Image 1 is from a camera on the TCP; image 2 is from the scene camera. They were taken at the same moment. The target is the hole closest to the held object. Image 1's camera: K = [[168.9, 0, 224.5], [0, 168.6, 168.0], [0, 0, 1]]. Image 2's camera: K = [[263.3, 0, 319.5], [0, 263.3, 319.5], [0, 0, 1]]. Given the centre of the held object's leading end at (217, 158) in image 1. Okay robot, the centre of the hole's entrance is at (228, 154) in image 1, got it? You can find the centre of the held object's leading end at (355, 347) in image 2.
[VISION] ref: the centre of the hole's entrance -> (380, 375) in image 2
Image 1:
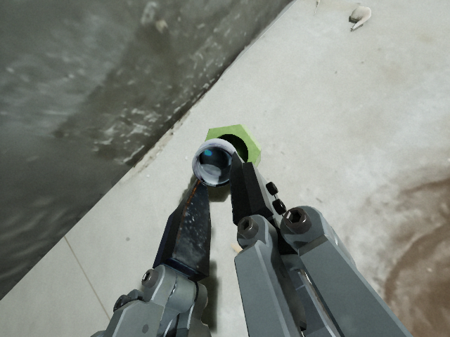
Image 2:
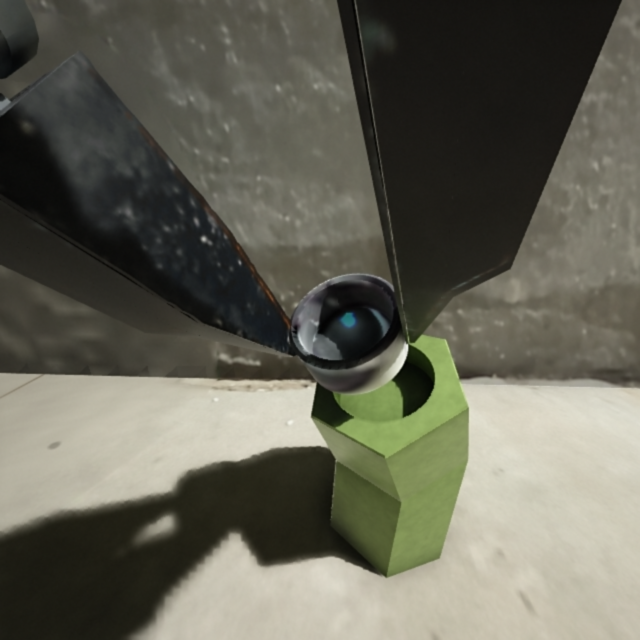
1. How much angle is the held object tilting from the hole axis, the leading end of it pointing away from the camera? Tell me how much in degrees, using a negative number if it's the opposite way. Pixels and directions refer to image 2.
13.5

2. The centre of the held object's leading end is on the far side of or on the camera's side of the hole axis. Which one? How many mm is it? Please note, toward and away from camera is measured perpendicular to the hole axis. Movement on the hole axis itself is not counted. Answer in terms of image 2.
Far side, 3 mm
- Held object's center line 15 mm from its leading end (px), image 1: (214, 167)
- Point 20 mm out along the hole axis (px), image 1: (221, 159)
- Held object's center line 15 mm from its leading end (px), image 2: (341, 316)
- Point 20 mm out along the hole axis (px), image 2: (366, 326)
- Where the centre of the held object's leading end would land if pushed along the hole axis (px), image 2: (363, 371)
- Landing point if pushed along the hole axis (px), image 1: (221, 155)

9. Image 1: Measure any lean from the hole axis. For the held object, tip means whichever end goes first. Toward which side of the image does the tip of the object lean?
Left
